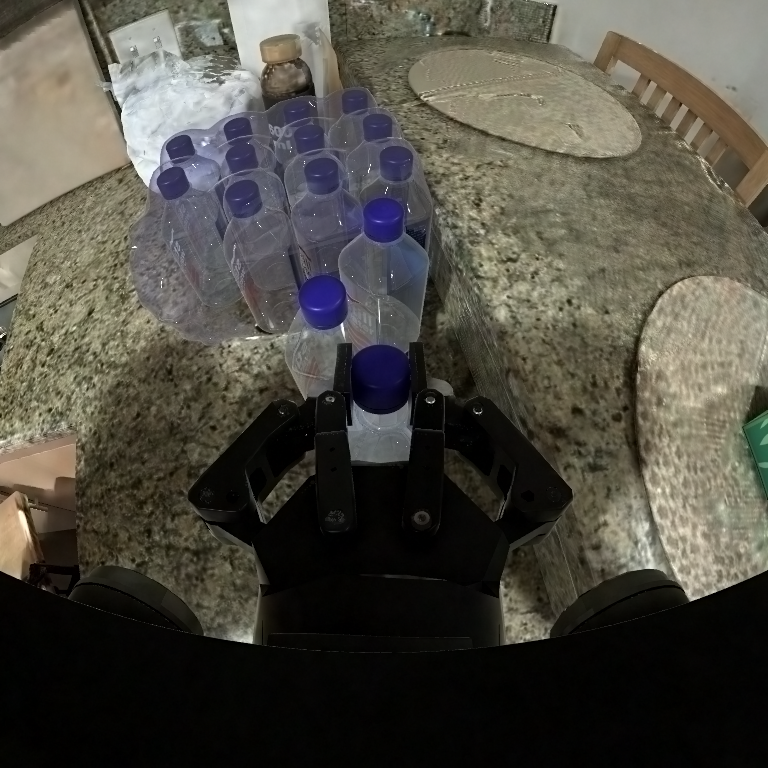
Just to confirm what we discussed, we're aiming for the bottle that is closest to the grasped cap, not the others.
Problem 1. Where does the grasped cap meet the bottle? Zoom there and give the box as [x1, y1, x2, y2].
[320, 340, 420, 440]
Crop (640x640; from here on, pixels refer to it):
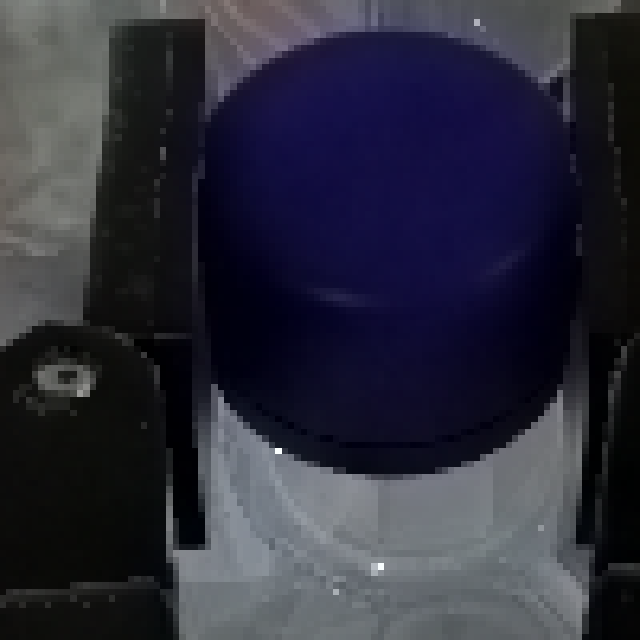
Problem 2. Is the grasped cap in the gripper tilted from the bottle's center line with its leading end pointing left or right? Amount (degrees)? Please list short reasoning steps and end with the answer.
Leading end at (390, 326)
20 mm back along its center line: (385, 152)
If it were straight, that would be at (388, 217)
The difference has a component of 2.1 px left
At about 14.04 px/mm, that's 2.1 / 14.04 = 0.1 mm
Its back end leans asin(0.1 / 20) = 0° that way
=> 0 degrees
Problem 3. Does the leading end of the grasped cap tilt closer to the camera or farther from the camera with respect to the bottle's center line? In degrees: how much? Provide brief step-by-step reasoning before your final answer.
If it were straight, the grasped cap would be seen about 23° from end-on
It's seen about 39° from end-on
Its back end leans 39 - 23 = 16° farther from the camera, so its leading end points closer to the camera
=> 16 degrees closer
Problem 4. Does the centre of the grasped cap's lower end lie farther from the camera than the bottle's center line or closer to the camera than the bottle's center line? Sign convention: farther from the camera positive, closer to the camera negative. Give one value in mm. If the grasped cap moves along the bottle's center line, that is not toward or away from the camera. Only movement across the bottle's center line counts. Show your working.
Leading end at (390, 326), bottle at (413, 349)
Gap along the axis ≈ 6.2 mm
Pushed straight on, it lands at (391, 357)
Its miss has a component of 6.9 px closer to the camera
Scale that way ≈ 11.56 px/mm
Offset = 6.9 / 11.56 = 0.6 mm
=> -0.6
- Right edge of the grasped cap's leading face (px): (578, 324)
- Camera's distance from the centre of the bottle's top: 20.5 cm
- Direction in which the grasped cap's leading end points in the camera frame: [0.01, 0.64, 0.77]
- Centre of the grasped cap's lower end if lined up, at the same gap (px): (413, 319)
